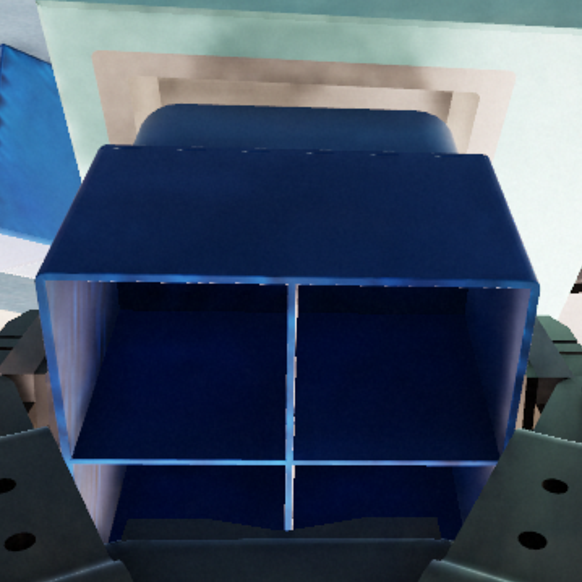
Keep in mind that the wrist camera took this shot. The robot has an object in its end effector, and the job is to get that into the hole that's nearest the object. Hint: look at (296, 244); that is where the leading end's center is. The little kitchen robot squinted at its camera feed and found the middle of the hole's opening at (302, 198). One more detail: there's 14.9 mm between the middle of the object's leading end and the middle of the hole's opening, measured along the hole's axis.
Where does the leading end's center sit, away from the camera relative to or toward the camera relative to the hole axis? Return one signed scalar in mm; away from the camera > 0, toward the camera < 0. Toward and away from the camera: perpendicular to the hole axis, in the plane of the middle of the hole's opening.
-3.2
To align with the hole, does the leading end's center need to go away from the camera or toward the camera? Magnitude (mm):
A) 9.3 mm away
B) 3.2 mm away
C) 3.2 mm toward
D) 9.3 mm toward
B
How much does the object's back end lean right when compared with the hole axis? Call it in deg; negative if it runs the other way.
0.5
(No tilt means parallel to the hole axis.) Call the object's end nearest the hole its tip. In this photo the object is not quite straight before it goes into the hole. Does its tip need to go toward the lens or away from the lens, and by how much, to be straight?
Toward the lens, 21.4°
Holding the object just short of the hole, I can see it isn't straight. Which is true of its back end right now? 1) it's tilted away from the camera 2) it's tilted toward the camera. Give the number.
2
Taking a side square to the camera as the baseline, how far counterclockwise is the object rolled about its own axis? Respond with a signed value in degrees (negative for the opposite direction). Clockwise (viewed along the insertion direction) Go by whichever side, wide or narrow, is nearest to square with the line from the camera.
0.7
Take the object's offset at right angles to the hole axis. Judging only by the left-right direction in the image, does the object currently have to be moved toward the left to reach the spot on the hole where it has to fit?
No
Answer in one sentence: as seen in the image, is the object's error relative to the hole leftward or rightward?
Its error is leftward.
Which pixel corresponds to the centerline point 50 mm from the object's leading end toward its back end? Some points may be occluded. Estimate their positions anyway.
(290, 416)
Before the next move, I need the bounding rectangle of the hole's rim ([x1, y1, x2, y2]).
[126, 75, 481, 289]
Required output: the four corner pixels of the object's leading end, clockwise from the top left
(134, 101), (459, 110), (430, 363), (154, 360)
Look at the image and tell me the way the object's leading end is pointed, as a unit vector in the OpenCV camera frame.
[-0.04, -0.49, 0.87]
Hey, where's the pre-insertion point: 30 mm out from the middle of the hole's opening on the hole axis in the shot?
(296, 316)
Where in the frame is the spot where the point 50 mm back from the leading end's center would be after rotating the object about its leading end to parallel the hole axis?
(284, 485)
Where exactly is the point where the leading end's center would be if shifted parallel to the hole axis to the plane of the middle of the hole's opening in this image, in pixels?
(298, 188)
